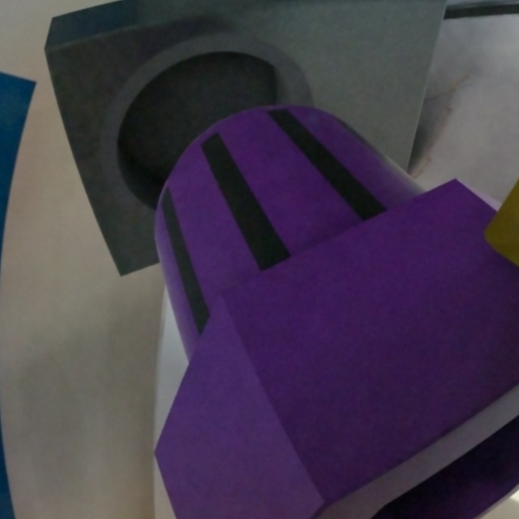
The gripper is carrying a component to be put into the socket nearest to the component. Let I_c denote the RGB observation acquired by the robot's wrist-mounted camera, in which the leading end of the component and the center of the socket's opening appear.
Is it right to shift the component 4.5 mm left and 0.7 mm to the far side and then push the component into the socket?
Not yet. Tilt the component's rear end 10 degrees to the far side, pivoting on its leading end. Then make that move, and push it straight in.

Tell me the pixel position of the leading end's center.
(262, 201)

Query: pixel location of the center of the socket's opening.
(211, 142)

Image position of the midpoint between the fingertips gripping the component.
(452, 438)

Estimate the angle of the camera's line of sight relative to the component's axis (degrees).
36

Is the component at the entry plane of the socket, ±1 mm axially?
no

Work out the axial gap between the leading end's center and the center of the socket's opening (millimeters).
30.4

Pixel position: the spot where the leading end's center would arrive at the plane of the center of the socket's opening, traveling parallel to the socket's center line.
(225, 132)

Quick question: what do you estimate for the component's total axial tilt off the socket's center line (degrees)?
10
